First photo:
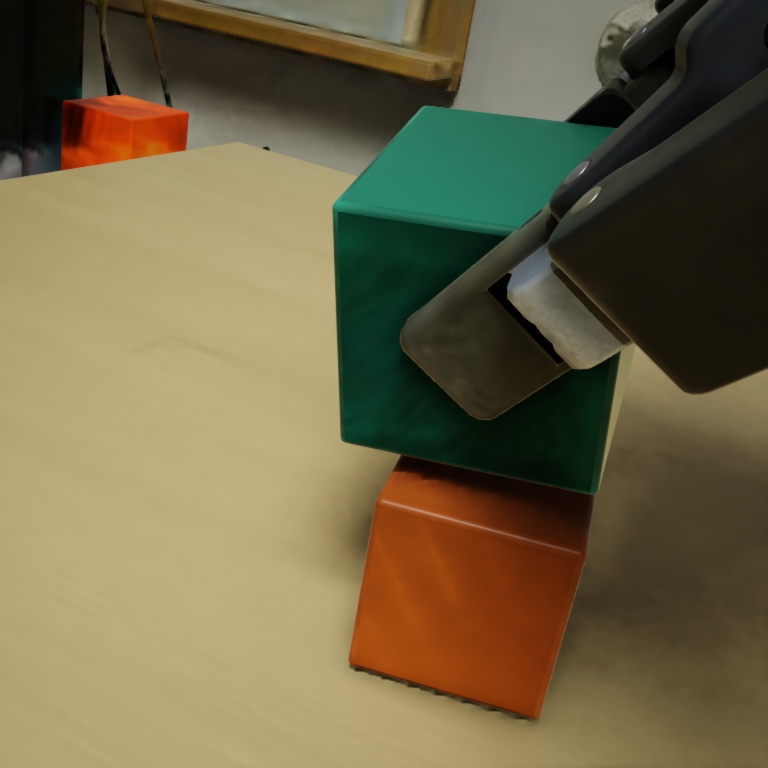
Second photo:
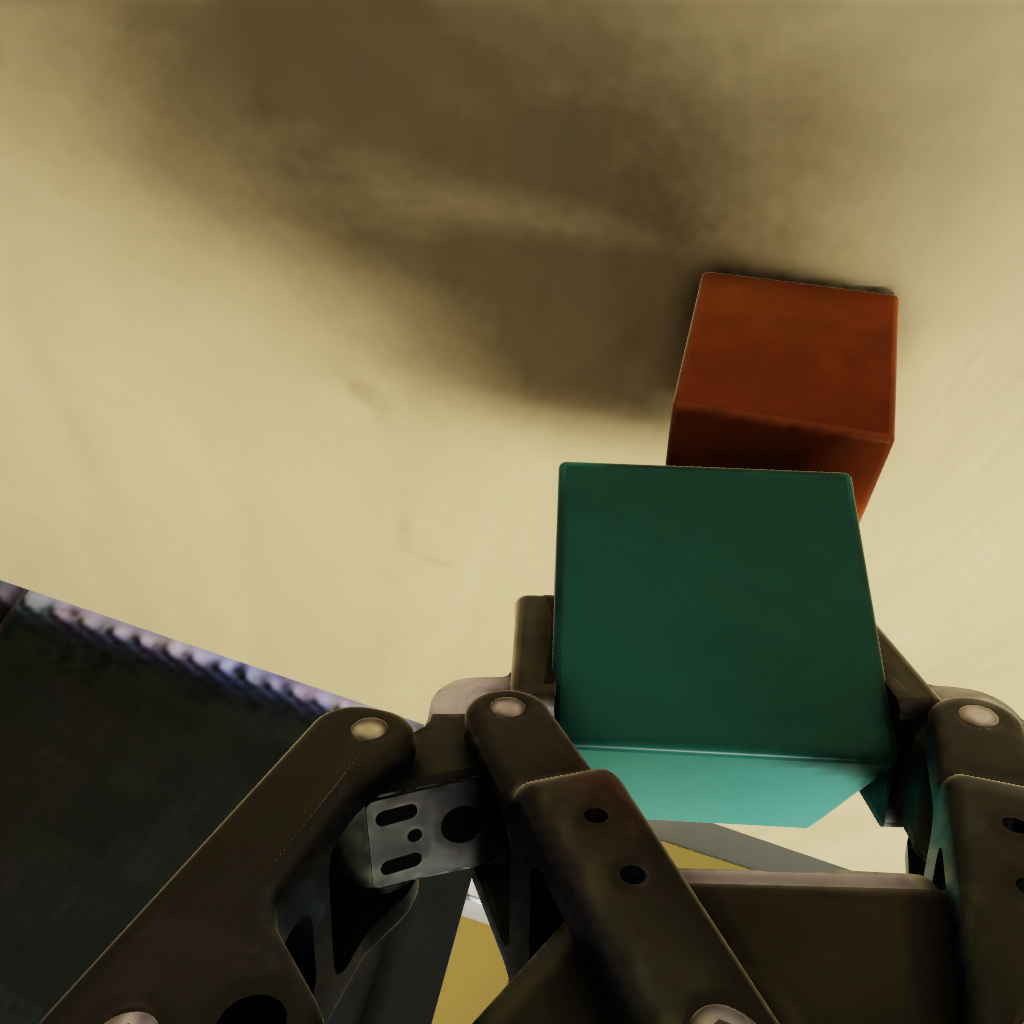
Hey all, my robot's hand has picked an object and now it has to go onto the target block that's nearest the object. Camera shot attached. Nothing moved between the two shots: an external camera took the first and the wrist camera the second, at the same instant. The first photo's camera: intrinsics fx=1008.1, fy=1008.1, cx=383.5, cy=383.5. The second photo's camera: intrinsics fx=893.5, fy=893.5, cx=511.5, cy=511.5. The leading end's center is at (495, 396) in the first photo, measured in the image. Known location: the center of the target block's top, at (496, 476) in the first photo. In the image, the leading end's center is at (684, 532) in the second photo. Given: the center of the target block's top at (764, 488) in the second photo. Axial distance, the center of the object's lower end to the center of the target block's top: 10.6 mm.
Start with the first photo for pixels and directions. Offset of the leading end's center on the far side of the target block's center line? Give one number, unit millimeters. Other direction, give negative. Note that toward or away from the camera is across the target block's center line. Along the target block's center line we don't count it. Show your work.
The first photo: leading end at (495, 396), target block at (496, 476)
The second photo: leading end at (684, 532), target block at (764, 488)
Let g be the gap along the axis, d the offset away from the first photo's camera, and s the offset to the right in the first photo
s ≈ -3.7 mm
In the first photo it looks 15.8 mm out along the axis: 0.88 g + 0.47 d = 15.8
In the second photo it looks -13.7 mm across the axis (right is positive): -1.0 d + 0.02 s = -13.7
Solving: g = 10.7 mm, d = 13.6 mm
So: +13.6
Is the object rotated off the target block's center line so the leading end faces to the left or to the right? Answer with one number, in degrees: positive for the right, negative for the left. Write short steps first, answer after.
Leading end at (495, 396)
50 mm back along its center line: (514, 164)
If it were straight, that would be at (550, 153)
The difference has a component of 31.0 px to the left
At about 5.59 px/mm, that's 31.0 / 5.59 = 5.5 mm
Its rear end leans asin(5.5 / 50) = 6° that way, so its leading end points to the right
So: +6
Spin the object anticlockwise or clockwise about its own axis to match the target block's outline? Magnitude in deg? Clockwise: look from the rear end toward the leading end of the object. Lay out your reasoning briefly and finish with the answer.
Across its leading end, its midline runs from (381, 374) to (617, 420)
Matched to the target block, that would run from (379, 378) to (618, 416)
So it's rolled about 3° clockwise
So: 3° anticlockwise
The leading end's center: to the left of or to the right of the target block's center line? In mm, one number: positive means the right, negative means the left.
-3.7
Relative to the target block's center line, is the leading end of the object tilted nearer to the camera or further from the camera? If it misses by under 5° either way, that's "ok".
further
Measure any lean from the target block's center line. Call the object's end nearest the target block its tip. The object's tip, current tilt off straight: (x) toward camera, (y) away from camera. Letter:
y
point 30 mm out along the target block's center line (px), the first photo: (529, 336)
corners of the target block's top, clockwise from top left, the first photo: (421, 411), (602, 458), (588, 557), (373, 498)
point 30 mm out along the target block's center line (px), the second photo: (745, 620)
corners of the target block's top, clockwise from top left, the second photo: (671, 404), (899, 440), (845, 562), (656, 527)
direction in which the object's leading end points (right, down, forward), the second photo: [0.06, -0.87, 0.50]
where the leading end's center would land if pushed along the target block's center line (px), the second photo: (693, 490)
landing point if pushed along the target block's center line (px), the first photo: (485, 442)
